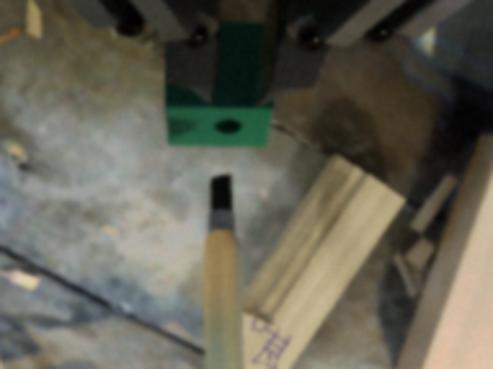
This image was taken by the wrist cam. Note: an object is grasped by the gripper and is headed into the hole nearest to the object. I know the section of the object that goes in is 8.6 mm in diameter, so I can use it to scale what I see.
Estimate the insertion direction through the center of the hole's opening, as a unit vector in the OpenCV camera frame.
[-0.01, -0.98, 0.19]

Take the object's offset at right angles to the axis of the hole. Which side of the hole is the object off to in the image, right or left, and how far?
Left, 2.5 mm

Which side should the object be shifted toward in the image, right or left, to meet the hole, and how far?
Right, 2.5 mm

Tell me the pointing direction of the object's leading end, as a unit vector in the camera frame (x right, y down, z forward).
[-0.02, -0.98, 0.19]

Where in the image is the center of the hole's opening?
[228, 126]

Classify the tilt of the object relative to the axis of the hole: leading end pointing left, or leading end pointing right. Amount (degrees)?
0 deg

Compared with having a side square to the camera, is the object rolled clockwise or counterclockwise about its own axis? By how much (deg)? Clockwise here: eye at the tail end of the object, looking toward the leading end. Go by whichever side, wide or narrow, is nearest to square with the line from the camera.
Unclear from this view: probably between 5 deg clockwise and 41 deg counterclockwise. I'd look again from closer, or from another side.

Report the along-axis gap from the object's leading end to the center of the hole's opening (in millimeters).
18.4

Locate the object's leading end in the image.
[221, 174]

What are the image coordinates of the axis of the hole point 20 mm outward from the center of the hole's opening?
[229, 182]

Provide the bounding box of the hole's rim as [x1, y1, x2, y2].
[214, 119, 242, 133]

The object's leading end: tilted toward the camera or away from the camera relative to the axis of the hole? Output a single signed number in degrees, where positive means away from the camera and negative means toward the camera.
0

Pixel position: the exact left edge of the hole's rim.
[214, 126]

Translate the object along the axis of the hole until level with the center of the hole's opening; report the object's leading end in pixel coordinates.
[220, 123]

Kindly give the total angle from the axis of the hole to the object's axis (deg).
0
